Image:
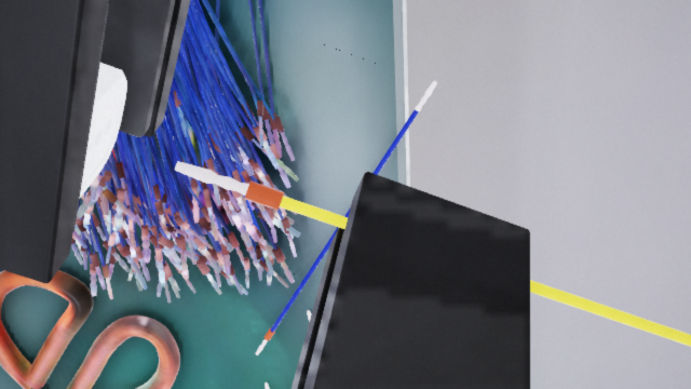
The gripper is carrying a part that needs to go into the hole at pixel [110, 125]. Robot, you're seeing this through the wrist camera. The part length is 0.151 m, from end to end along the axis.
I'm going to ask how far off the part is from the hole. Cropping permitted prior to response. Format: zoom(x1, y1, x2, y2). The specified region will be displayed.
zoom(0, 0, 350, 350)
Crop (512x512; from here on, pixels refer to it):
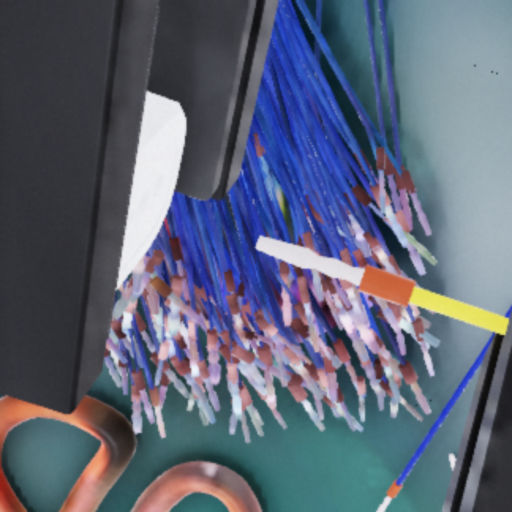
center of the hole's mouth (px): (161, 183)
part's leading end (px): (258, 242)
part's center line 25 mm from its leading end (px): (473, 315)
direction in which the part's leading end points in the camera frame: [-0.94, -0.32, -0.10]
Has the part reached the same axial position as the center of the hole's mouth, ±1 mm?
no
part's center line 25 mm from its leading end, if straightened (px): (473, 317)
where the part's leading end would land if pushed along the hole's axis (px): (146, 203)
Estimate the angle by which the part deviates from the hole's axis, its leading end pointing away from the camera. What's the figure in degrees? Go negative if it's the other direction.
-1
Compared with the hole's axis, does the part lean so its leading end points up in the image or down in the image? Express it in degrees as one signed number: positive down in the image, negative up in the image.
1
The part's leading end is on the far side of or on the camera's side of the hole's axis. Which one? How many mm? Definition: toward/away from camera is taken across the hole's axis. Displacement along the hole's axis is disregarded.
camera's side, 3 mm
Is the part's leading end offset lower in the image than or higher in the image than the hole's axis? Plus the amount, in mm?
lower, 3 mm
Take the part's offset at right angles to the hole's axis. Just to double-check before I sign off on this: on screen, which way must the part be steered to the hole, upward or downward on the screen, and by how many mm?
Upward, 3 mm
